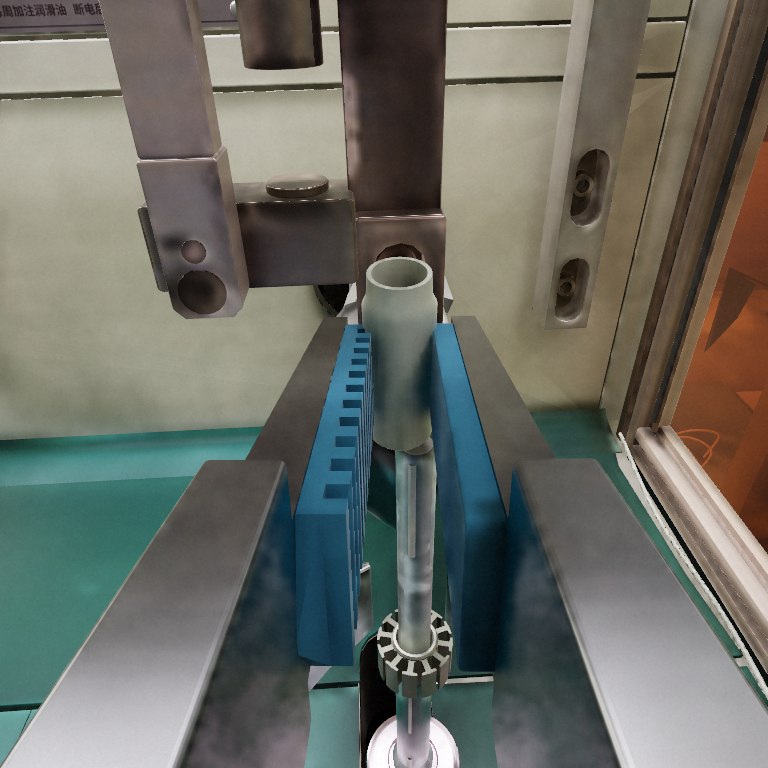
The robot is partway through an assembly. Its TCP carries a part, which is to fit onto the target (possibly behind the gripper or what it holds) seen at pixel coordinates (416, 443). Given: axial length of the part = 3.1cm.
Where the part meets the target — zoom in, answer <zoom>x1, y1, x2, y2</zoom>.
<zoom>260, 300, 520, 560</zoom>
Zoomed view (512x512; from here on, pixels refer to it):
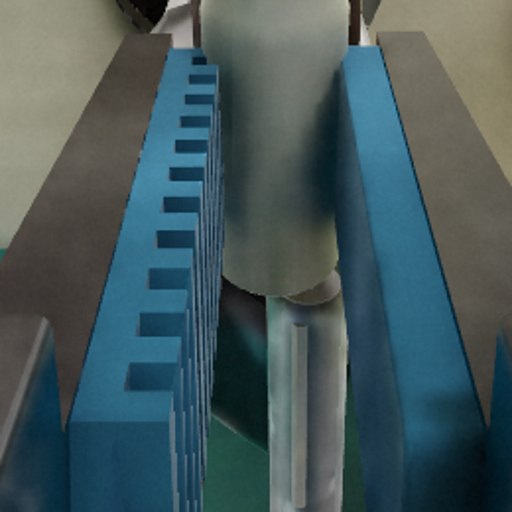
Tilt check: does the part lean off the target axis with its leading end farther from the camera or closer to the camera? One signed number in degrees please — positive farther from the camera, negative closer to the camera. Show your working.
If it were straight, the part would be seen about 51° from end-on
It's seen about 45° from end-on
Its top leans 51 - 45 = 6° closer to the camera, so its leading end points farther from the camera
Answer: 6
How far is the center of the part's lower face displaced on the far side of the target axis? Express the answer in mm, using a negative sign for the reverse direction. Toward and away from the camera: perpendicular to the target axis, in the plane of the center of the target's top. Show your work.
Leading end at [275, 254], target at [308, 281]
Gap along the axis ≈ 3.1 mm
Pushed straight on, it lands at [276, 281]
Its miss has a component of 0.5 px farther from the camera
Scale that way ≈ 7.22 px/mm
Offset = 0.5 / 7.22 = 0.1 mm
Answer: 0.1
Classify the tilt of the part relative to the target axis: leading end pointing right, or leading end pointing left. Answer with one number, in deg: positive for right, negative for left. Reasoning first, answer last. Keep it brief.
Leading end at [275, 254]
20 mm back along its center line: [274, 67]
If it were straight, that would be at [274, 52]
The difference has a component of 1.0 px right
At about 12.95 px/mm, that's 1.0 / 12.95 = 0.1 mm
Its top leans asin(0.1 / 20) = 0° that way
Answer: 0
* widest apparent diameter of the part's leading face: 125 px
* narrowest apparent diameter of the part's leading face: 88 px
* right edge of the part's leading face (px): [338, 254]
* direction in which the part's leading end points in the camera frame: [0.02, 0.76, 0.65]
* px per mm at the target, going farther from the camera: 7.2
